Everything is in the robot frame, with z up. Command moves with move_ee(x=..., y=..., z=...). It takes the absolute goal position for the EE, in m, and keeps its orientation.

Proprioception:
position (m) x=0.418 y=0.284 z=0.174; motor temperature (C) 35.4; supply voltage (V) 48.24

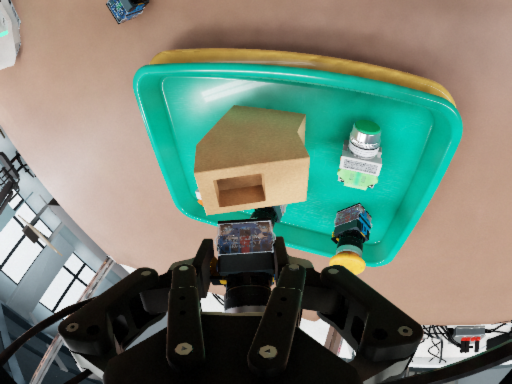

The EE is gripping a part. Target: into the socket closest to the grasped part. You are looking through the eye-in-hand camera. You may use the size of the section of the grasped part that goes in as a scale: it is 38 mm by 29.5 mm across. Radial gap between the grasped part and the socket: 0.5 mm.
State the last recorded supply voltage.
48.24 V
